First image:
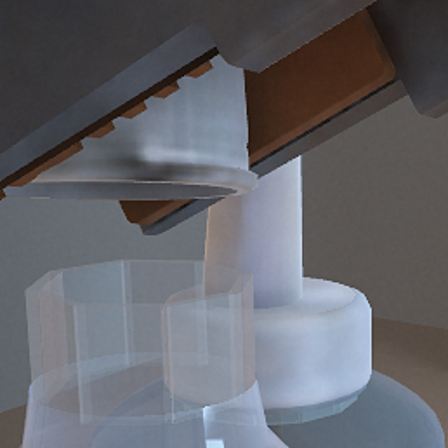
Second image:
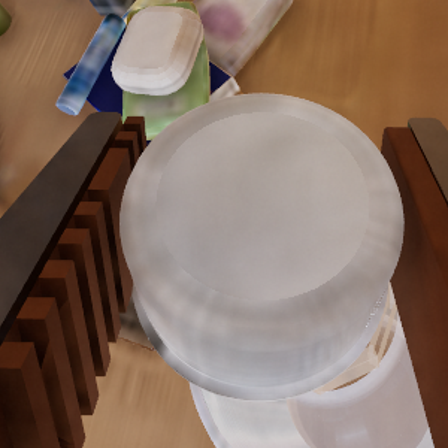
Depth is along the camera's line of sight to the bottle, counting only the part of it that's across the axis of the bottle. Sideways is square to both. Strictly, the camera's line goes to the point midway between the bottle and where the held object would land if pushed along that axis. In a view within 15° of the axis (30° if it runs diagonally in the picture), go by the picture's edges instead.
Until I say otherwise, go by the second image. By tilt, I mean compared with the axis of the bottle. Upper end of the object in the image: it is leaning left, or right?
right

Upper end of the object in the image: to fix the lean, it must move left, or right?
left

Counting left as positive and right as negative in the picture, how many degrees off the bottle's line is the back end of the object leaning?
-12.1°

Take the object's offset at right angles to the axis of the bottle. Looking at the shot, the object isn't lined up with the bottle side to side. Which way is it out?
Left

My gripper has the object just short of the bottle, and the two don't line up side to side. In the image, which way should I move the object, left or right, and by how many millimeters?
Right, 4.2 mm

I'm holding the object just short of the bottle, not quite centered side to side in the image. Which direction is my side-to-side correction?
Rightward.

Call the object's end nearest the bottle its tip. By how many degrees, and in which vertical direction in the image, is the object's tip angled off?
6.9° down
